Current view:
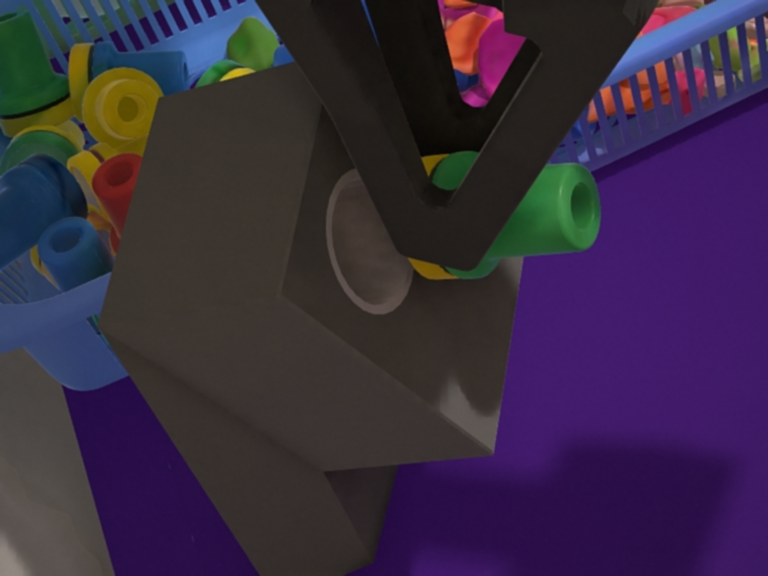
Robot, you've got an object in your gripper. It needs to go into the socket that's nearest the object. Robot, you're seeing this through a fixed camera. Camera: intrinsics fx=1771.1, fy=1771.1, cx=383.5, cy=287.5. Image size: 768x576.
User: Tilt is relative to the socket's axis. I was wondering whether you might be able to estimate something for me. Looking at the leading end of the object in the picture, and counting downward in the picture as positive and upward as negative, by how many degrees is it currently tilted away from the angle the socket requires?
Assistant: -6°
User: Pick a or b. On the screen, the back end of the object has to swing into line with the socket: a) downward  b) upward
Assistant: b
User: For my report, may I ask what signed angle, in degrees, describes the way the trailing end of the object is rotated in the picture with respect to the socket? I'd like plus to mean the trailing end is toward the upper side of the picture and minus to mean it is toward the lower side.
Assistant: -6°
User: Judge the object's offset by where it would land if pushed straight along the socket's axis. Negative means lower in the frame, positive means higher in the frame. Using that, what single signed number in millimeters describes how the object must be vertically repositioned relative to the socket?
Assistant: -2 mm
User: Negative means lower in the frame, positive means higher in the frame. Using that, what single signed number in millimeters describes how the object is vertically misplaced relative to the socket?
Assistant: +2 mm
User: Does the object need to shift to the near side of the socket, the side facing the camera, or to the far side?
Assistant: near
